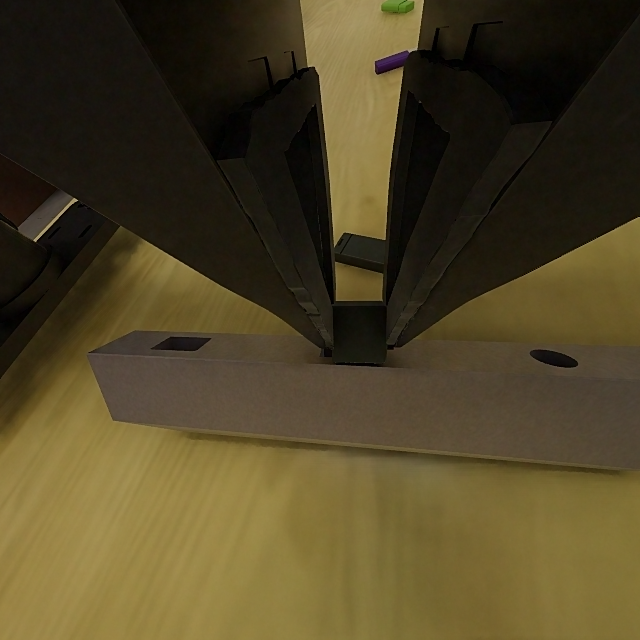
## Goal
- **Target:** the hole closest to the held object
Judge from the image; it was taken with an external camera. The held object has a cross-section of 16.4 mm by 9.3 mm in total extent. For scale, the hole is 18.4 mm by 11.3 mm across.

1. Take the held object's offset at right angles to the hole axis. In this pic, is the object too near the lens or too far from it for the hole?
Too near

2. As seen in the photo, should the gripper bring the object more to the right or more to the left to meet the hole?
It should bring it more to the left.

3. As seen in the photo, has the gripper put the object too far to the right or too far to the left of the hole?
It has put it too far to the right.

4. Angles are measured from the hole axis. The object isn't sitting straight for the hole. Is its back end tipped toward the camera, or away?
Away

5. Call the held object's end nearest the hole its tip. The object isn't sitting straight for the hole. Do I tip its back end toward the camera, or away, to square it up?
Toward

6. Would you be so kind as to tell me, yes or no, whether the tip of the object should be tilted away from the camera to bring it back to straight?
Yes
